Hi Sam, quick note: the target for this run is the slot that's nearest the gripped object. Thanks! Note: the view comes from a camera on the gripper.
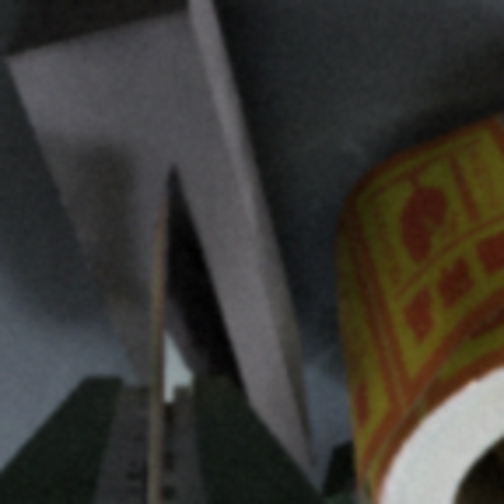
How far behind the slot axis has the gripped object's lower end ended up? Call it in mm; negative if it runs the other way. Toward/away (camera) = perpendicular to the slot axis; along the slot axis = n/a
-1.6
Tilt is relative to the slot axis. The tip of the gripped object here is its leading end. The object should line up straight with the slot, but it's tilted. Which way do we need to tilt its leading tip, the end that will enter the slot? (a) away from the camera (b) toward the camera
a
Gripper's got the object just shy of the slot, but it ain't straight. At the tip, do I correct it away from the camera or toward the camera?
Away
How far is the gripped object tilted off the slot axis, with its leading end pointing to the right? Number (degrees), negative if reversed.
0
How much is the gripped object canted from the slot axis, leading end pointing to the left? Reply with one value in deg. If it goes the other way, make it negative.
0
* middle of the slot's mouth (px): [192, 321]
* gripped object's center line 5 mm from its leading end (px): [190, 351]
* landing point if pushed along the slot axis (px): [190, 312]
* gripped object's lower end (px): [190, 325]
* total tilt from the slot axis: 6 degrees
